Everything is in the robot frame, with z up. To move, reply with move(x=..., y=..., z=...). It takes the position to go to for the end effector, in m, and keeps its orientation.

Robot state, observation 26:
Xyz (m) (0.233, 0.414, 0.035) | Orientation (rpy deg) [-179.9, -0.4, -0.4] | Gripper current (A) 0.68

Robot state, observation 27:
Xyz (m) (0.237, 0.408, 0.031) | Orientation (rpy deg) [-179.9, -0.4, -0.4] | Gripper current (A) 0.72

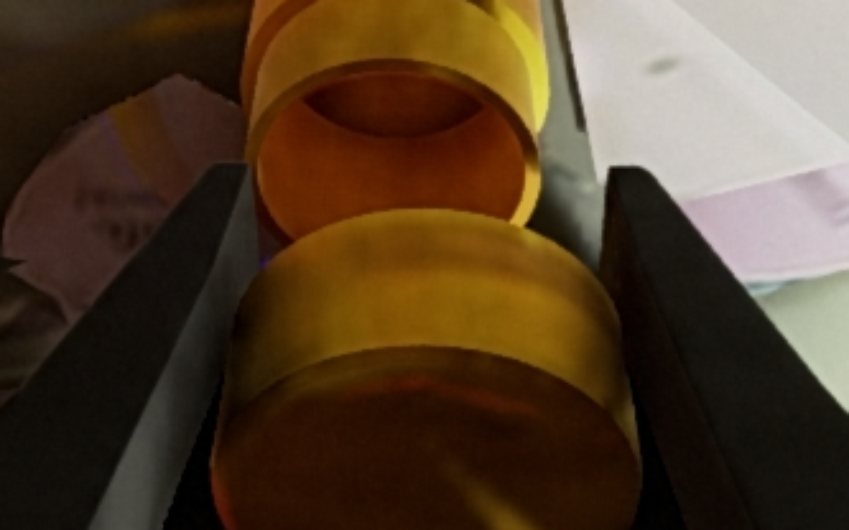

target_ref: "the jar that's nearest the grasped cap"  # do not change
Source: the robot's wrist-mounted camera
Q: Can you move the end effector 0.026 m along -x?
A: move(x=0.211, y=0.408, z=0.031)
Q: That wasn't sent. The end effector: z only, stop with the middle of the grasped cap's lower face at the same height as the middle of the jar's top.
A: move(x=0.237, y=0.408, z=0.016)
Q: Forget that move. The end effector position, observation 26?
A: (0.233, 0.414, 0.035)
